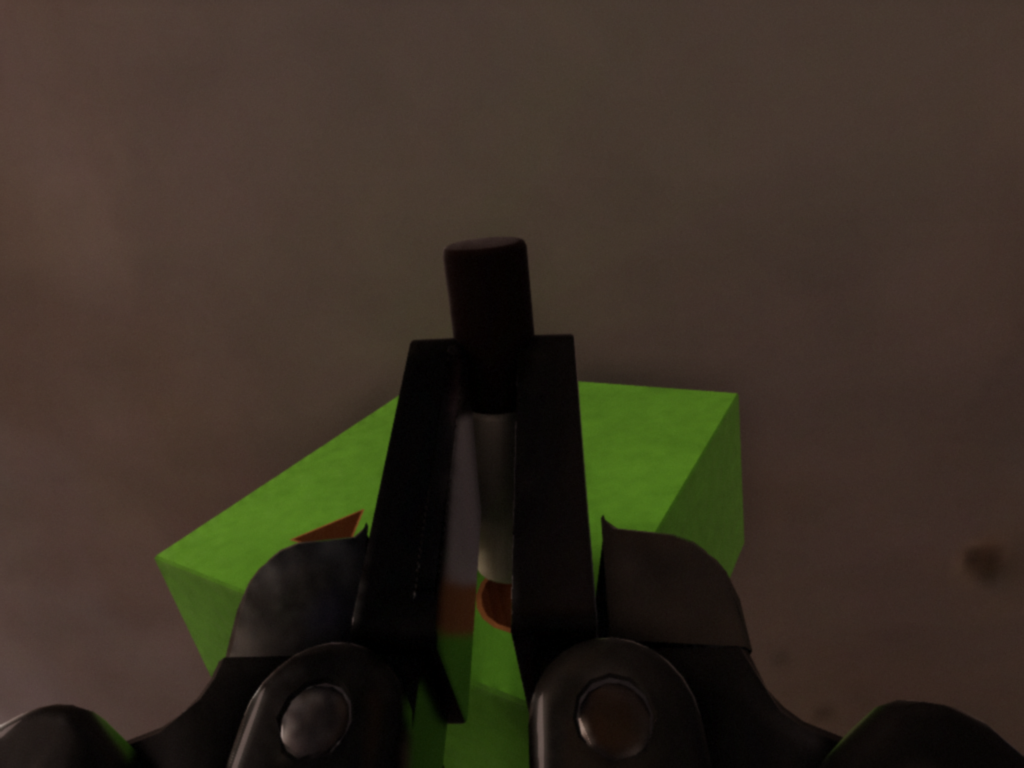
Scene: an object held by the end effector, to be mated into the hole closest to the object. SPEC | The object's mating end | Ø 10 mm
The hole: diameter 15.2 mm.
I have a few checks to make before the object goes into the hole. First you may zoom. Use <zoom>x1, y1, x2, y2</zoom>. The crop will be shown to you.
<zoom>310, 290, 740, 720</zoom>
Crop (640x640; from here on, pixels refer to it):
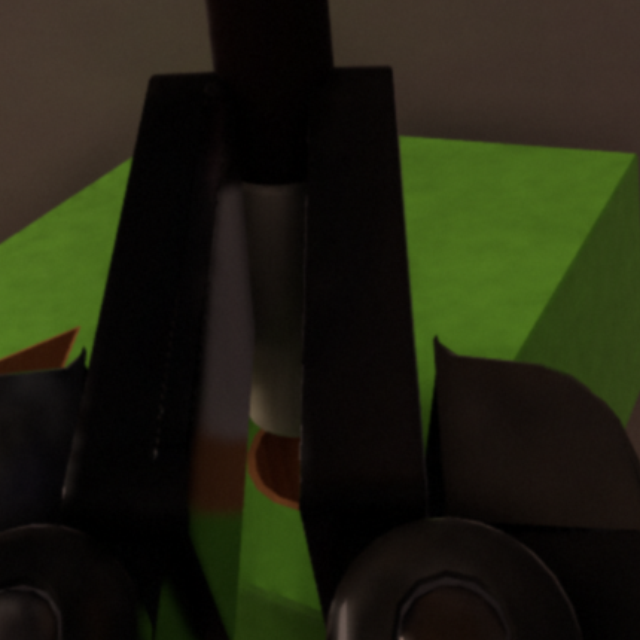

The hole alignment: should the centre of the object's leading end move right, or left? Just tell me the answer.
Right

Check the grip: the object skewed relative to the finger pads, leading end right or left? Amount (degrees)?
1° left

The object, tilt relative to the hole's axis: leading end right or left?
Left

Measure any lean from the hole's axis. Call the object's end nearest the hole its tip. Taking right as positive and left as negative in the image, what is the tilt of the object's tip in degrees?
-7°

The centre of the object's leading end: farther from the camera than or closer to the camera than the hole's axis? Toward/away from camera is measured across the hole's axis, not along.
Closer

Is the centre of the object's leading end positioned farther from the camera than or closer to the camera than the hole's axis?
Closer

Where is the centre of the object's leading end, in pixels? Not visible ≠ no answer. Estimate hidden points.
[298, 406]

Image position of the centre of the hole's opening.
[331, 447]

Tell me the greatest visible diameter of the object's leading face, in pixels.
106

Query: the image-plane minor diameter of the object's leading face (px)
65

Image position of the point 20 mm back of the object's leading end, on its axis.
[287, 215]

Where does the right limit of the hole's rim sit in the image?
[406, 430]

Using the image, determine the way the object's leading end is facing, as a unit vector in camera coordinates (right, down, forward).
[0.05, 0.93, 0.36]

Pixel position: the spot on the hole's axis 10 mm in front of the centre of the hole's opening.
[314, 364]

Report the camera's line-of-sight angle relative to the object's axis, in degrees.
54

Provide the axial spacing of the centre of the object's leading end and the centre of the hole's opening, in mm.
7

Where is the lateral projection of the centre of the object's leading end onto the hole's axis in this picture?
[320, 392]

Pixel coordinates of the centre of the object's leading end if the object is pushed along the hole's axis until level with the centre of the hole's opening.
[310, 462]

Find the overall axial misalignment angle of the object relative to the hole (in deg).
7
